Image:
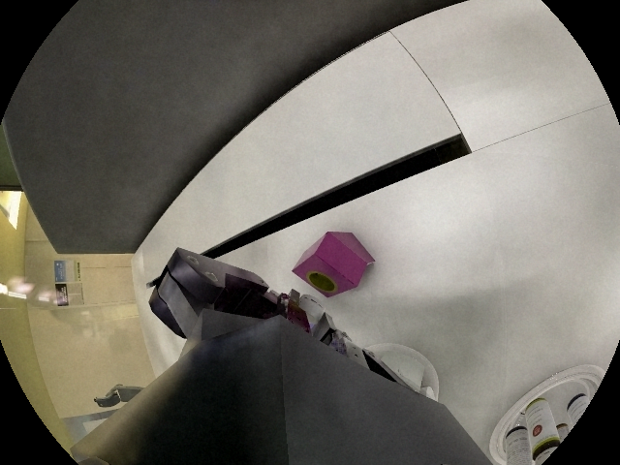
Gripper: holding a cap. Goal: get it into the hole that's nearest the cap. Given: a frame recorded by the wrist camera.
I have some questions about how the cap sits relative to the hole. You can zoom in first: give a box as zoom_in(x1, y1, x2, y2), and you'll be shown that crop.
zoom_in(270, 250, 370, 350)
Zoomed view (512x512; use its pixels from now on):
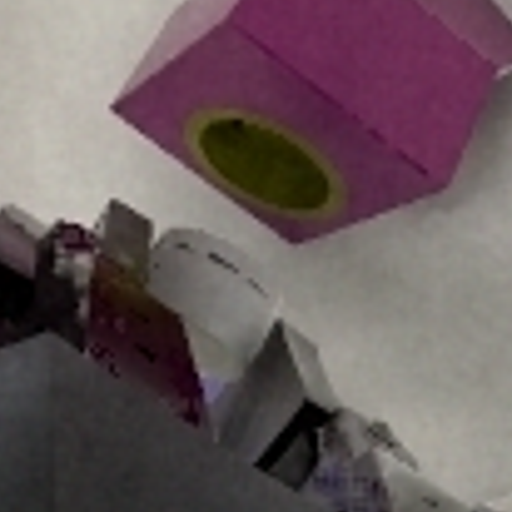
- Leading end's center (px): (220, 268)
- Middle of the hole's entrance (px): (263, 166)
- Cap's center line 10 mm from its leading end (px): (188, 322)
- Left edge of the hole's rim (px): (200, 132)
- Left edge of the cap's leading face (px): (159, 234)
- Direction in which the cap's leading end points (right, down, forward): [0.46, -0.64, 0.61]
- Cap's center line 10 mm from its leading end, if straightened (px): (188, 323)
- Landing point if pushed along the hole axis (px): (277, 164)

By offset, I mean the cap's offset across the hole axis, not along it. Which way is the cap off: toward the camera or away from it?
Toward the camera, 2.9 mm.

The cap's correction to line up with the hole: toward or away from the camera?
Away

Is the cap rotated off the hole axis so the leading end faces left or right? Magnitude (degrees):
Right, 1 degree

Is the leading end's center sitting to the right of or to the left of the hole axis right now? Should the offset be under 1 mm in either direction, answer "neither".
Right

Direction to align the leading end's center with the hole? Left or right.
Left

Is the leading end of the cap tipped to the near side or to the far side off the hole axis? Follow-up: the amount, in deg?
Far side, 1 degree
